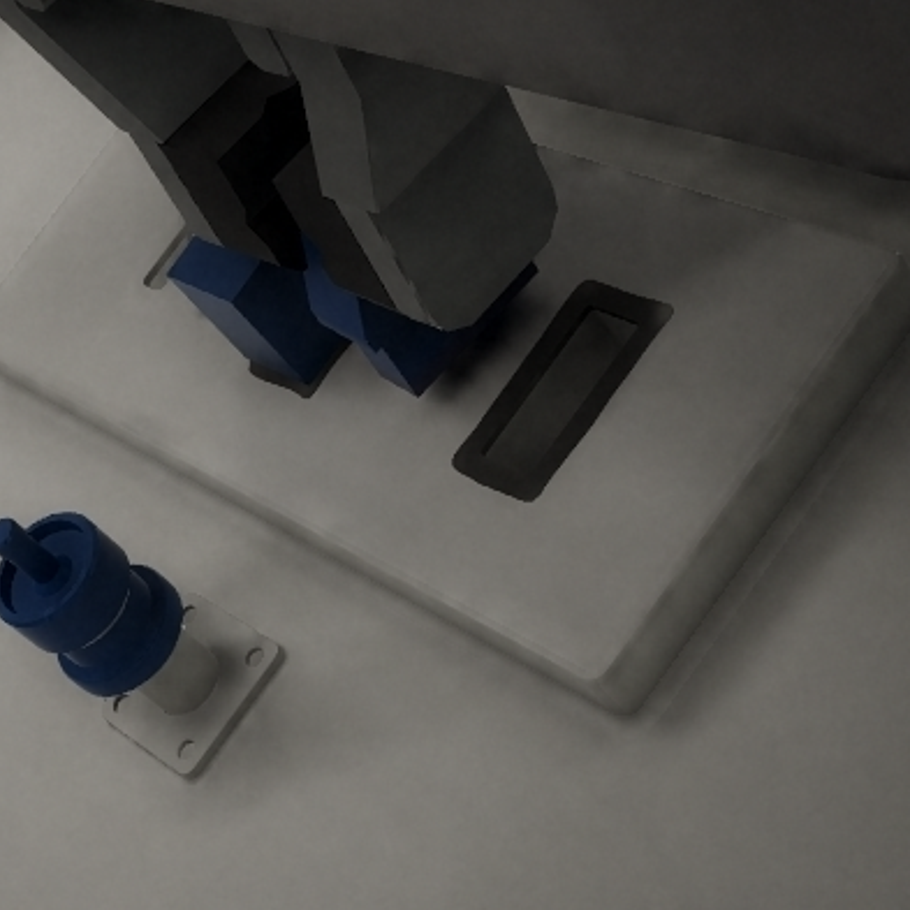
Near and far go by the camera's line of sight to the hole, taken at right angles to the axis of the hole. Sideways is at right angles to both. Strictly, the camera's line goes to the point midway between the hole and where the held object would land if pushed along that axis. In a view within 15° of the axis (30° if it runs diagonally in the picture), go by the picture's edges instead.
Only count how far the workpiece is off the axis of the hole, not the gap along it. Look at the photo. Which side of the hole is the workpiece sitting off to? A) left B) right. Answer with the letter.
A
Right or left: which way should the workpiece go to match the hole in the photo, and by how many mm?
Right, 3.4 mm
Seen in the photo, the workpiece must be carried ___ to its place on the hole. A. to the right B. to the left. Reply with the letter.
A
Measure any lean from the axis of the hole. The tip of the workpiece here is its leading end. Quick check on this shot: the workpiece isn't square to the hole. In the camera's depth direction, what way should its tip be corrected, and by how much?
Away from the camera, 2°
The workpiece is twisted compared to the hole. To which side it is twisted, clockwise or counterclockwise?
Clockwise
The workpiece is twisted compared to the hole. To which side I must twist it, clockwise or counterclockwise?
Counterclockwise
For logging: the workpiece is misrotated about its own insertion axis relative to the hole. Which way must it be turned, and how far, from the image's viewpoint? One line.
counterclockwise 5 degrees
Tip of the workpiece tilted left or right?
Left
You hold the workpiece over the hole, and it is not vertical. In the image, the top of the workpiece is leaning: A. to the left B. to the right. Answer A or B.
B
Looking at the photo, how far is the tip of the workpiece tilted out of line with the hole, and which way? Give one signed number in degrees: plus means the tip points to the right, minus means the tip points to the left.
-5°
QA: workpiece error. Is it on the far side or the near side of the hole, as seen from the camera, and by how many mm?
Far side, 13.1 mm
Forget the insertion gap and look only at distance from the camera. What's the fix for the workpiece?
Move it toward the camera.
